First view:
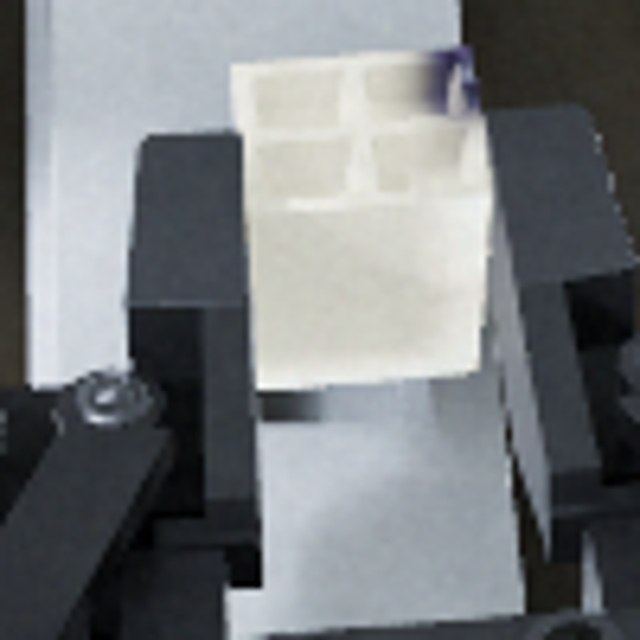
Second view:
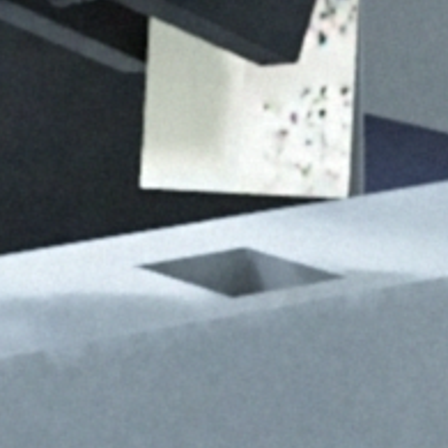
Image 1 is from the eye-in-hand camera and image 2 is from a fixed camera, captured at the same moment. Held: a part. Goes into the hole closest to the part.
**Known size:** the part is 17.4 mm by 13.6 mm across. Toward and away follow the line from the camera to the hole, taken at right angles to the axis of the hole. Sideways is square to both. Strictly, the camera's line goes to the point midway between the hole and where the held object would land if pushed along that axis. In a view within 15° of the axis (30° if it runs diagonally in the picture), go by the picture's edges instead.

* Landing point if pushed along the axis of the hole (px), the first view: (336, 349)
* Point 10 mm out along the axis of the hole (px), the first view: (336, 297)
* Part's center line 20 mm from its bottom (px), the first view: (360, 161)
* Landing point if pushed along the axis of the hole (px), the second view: (244, 275)
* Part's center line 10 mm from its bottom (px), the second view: (249, 91)
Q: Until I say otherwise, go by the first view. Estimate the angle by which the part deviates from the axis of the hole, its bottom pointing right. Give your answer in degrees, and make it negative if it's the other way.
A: 11
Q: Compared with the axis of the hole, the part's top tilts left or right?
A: Left
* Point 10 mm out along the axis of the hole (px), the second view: (237, 174)
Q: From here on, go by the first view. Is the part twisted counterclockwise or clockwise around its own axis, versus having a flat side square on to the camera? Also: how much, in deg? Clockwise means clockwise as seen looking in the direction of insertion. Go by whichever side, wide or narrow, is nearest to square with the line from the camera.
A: Counterclockwise, 8°
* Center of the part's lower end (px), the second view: (243, 191)
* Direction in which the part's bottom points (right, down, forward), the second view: [-0.06, 1.00, 0.03]
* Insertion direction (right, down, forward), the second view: [0.01, 0.97, 0.24]
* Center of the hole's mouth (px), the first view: (316, 344)
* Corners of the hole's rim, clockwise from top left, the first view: (201, 265), (418, 265), (433, 422), (209, 425)
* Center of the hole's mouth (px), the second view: (239, 271)
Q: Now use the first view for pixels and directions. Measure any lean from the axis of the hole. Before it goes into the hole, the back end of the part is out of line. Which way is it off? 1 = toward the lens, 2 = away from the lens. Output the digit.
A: 2
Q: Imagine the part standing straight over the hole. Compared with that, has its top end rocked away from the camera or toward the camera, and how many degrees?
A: Away from the camera, 6 degrees.
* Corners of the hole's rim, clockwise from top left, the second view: (131, 265), (245, 246), (348, 277), (233, 298)
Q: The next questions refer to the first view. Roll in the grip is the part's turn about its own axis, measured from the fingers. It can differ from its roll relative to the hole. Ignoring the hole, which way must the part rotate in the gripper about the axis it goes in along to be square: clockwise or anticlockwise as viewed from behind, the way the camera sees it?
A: clockwise
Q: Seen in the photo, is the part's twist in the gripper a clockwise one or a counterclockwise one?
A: It's a counterclockwise twist.
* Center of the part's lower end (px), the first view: (354, 309)
